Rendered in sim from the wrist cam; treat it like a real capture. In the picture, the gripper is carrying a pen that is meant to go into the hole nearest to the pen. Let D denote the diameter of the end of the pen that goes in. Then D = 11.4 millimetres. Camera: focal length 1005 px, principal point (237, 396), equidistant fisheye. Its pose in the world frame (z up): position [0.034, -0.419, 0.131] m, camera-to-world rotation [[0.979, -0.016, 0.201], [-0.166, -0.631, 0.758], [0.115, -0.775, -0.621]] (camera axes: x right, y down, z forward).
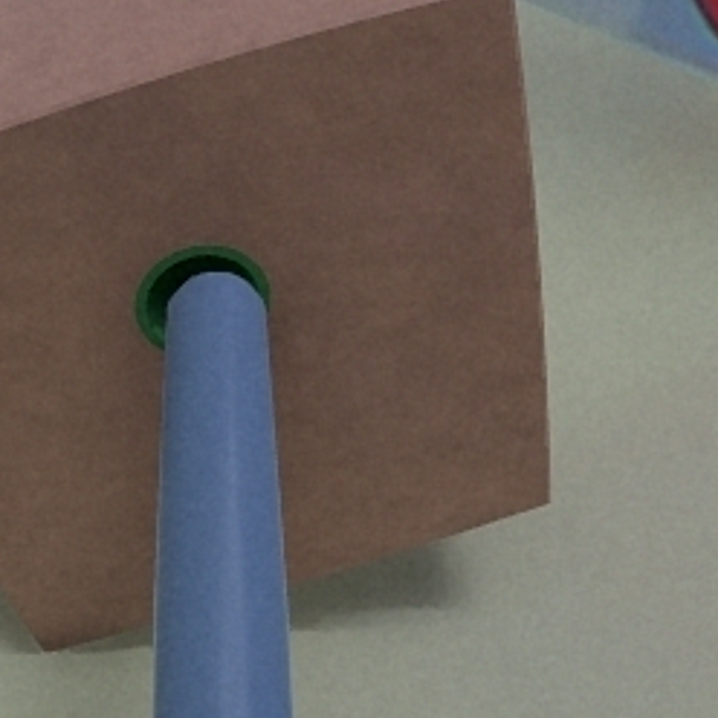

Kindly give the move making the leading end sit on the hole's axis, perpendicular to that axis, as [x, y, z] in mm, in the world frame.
[0.9, 0.0, -8.1]
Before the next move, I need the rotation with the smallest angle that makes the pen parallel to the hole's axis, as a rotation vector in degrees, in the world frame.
[-20, 0, 6]
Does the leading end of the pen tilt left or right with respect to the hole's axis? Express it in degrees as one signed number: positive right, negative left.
+11
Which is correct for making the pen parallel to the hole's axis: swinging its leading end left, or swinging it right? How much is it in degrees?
Left, 11°
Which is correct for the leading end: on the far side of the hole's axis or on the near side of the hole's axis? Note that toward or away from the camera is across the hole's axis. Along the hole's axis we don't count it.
Near side
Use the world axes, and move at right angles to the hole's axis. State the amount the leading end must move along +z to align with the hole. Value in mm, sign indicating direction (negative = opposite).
-8.1
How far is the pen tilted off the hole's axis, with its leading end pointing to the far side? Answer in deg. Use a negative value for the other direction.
-18
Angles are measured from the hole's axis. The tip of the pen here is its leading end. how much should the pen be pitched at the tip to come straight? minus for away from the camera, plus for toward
-18°
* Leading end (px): (216, 294)
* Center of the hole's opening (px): (203, 304)
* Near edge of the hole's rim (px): (190, 256)
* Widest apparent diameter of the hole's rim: 115 px
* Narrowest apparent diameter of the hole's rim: 94 px
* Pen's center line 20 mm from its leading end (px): (218, 468)
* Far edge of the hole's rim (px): (214, 348)
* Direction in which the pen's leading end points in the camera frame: [-0.02, -0.86, 0.52]
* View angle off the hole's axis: 35°
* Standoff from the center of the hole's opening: 10.3 mm
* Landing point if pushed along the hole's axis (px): (202, 243)
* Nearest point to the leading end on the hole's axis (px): (216, 357)
